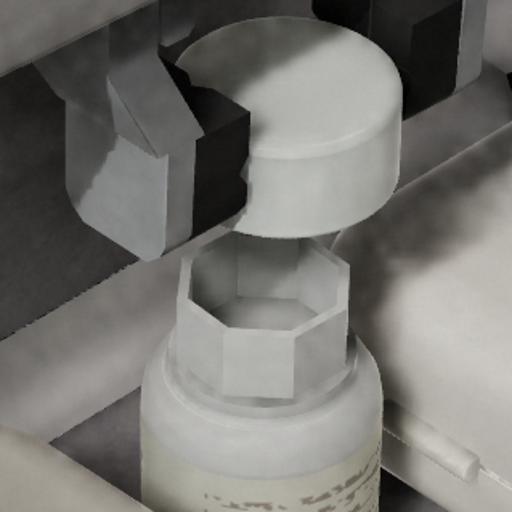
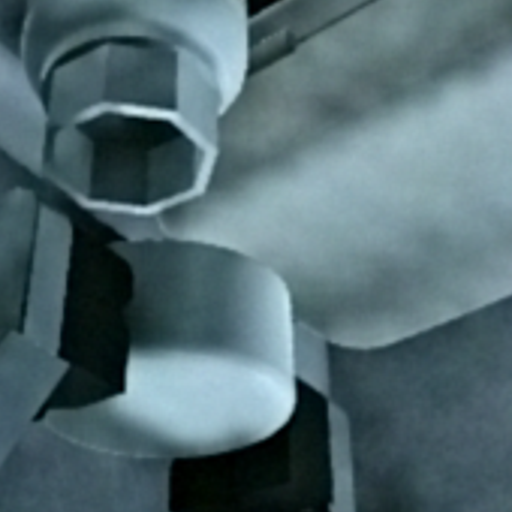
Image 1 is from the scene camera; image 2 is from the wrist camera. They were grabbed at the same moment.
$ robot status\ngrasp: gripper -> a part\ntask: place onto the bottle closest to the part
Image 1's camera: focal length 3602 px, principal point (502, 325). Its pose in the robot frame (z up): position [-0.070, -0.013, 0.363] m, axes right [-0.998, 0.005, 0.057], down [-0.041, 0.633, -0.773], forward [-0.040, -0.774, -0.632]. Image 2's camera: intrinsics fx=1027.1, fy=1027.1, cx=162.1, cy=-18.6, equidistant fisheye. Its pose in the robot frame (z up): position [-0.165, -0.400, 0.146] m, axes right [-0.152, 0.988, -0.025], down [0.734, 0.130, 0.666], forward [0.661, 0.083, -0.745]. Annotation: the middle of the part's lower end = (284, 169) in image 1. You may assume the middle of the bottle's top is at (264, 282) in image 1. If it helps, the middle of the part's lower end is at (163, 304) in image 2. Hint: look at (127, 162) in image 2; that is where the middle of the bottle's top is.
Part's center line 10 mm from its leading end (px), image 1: (285, 106)
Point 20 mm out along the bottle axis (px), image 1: (266, 162)
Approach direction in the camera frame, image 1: [-0.06, 0.77, 0.63]
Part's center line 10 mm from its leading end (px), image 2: (161, 380)
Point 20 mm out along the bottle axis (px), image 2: (119, 290)
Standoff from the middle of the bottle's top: 22.9 mm
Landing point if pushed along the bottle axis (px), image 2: (167, 154)
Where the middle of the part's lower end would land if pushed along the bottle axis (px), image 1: (281, 307)
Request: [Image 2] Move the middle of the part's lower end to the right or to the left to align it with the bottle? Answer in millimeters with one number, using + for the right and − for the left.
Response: -5.3
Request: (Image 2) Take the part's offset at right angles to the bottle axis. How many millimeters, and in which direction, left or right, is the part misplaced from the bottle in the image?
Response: 5.3 mm, right
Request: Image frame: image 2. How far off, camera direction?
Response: 1.9 mm too close to the camera.
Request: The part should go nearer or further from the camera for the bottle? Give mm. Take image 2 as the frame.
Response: Further, 1.9 mm.
